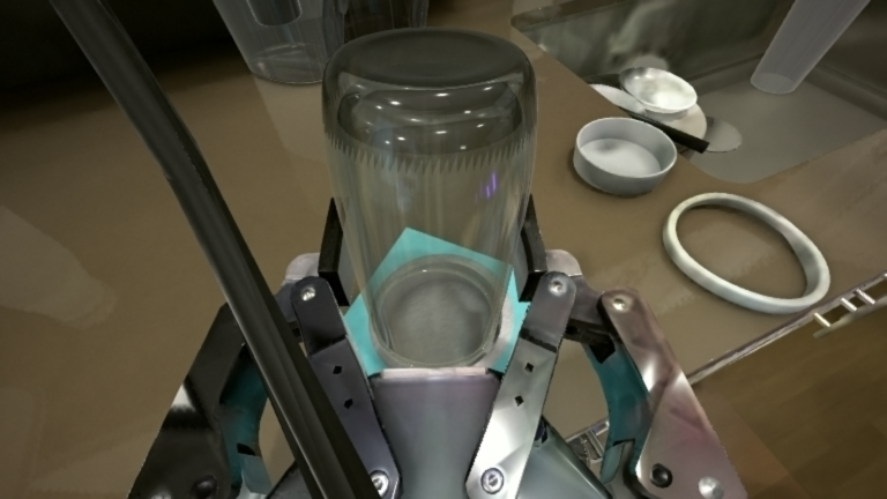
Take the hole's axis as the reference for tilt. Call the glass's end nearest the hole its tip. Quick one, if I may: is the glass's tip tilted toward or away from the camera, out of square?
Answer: Toward
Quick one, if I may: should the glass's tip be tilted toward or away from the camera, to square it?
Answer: Away
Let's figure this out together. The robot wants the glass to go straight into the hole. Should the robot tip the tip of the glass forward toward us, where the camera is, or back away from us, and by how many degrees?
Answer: Back away from us, 8.1 degrees.
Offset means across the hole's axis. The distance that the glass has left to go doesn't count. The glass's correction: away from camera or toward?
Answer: Away from the camera.
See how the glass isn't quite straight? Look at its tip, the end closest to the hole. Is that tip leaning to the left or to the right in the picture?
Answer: Left
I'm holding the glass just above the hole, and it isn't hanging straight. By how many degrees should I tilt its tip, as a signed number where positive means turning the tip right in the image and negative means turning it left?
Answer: 4.6°
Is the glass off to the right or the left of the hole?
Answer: It's off to the left.
